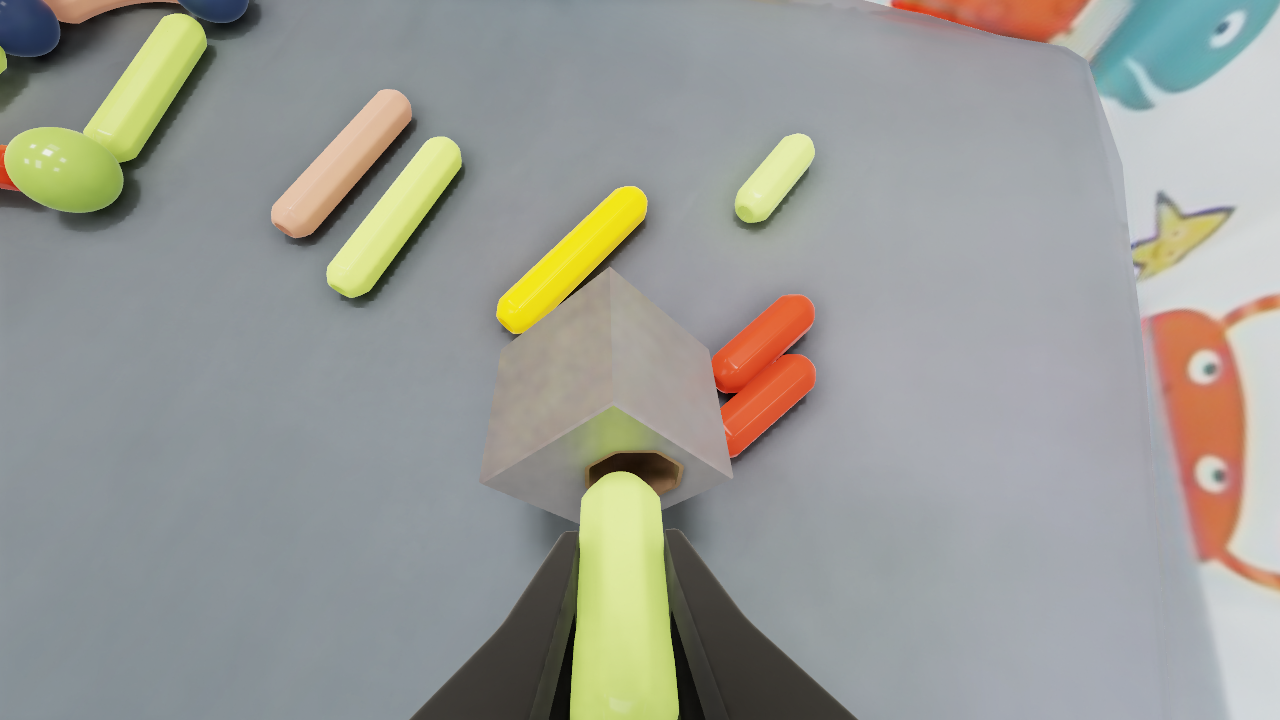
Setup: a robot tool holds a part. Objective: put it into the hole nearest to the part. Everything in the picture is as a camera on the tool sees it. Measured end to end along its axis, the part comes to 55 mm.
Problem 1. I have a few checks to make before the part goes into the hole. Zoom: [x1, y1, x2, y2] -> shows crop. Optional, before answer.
[430, 270, 880, 720]
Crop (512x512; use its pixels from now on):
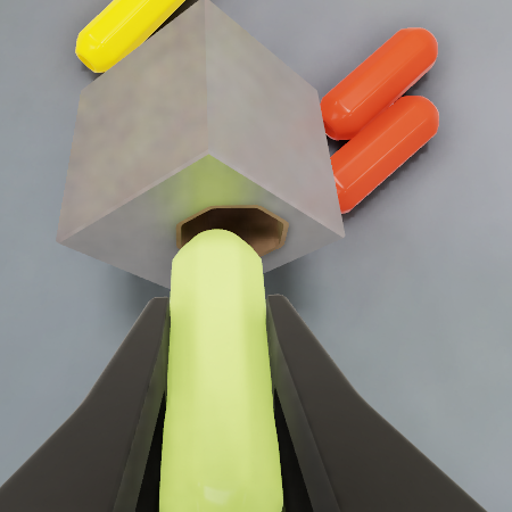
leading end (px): [216, 246]
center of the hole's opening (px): [231, 235]
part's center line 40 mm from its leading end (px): [219, 449]
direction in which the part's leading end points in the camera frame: [-0.04, -0.61, 0.79]
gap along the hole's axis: 1 mm
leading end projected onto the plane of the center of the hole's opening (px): [216, 240]
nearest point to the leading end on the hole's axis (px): [232, 241]
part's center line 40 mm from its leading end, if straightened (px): [223, 464]

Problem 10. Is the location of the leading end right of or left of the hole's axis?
left

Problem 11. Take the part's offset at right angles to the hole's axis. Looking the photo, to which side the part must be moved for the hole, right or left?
Right

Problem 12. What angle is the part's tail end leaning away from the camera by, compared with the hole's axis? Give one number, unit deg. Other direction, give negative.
-10

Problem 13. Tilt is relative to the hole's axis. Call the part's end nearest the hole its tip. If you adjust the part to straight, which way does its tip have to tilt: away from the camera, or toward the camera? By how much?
Toward the camera, 10 degrees

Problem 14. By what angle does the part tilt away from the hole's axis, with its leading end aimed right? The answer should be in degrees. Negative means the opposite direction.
1

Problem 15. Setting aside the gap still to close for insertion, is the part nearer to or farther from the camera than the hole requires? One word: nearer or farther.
farther
